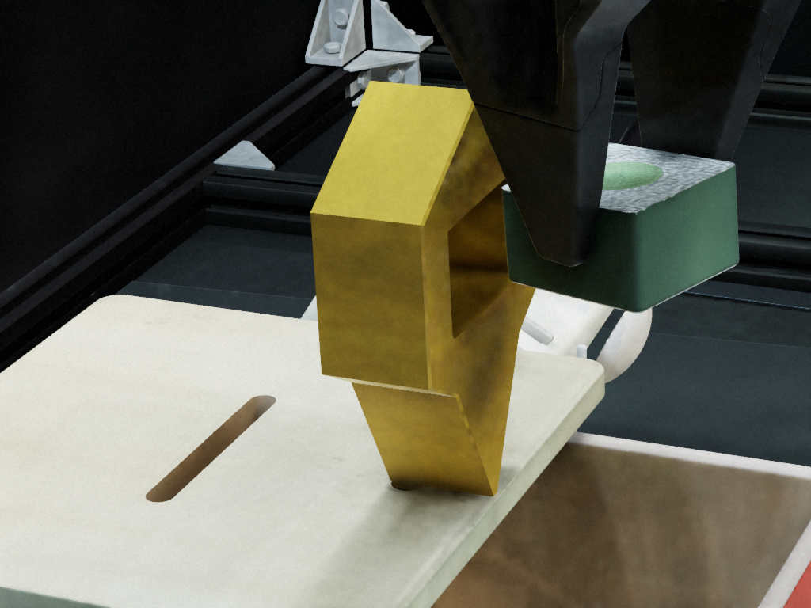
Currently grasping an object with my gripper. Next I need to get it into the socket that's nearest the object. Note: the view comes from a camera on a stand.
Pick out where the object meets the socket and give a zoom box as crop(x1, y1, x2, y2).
crop(411, 70, 811, 470)
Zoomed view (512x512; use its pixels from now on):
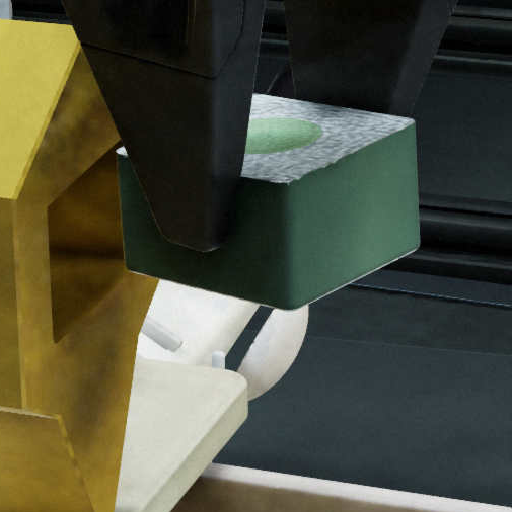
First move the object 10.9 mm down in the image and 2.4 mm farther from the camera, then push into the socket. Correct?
No. Swing the object's rear end 4.1° up in the image and 18.4° farther from the camera, pivoting on its leading end. Then make that move, and guide it straight in.
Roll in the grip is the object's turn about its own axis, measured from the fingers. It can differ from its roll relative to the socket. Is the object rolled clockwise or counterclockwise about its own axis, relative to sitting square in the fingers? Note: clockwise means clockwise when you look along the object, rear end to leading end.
Counterclockwise
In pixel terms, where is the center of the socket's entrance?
[95, 234]
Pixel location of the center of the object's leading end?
[183, 180]
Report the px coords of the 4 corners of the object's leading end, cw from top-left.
[110, 150], [245, 92], [253, 210], [120, 272]
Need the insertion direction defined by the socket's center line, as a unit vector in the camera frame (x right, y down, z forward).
[-0.91, -0.12, 0.39]
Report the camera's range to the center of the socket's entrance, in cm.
55.7 cm
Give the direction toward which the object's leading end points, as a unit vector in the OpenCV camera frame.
[-0.73, -0.18, 0.66]
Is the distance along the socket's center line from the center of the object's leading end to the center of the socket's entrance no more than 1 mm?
No
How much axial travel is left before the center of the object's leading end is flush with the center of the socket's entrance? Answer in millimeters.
15.9 mm
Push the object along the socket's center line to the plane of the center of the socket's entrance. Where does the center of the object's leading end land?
[97, 171]
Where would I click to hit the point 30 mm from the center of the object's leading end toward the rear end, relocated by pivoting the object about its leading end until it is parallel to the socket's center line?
[351, 199]
